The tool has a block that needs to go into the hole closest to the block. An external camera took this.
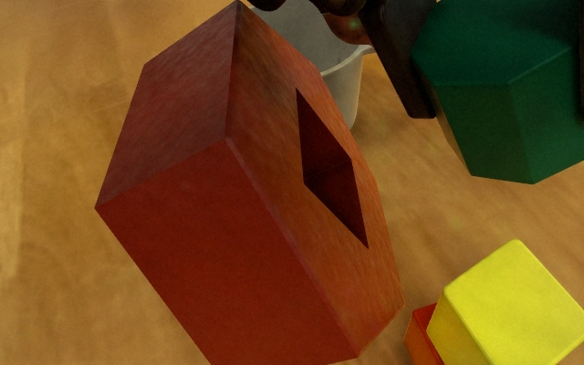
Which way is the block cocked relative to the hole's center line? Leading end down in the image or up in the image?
down
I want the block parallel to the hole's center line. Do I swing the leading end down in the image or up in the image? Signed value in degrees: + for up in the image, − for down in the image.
6
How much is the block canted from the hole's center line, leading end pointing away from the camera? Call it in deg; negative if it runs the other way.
-6
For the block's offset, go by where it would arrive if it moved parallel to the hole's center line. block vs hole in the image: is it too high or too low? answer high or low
high
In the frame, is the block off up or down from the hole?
up
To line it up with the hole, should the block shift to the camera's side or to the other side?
the other side
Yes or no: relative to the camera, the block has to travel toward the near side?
No
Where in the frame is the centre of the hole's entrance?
(332, 168)
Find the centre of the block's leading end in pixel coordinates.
(440, 118)
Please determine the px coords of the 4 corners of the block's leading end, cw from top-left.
(403, 47), (434, 87), (474, 180), (445, 139)
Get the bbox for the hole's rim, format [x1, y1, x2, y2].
[295, 86, 369, 250]
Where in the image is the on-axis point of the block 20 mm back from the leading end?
(516, 76)
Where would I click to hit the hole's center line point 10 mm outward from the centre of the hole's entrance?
(362, 155)
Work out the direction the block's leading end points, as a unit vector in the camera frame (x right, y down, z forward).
[-0.83, 0.48, 0.28]
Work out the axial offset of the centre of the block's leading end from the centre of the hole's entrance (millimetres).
34
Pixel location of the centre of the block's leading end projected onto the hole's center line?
(442, 120)
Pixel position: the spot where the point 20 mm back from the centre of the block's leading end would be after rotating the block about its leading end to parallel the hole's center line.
(521, 82)
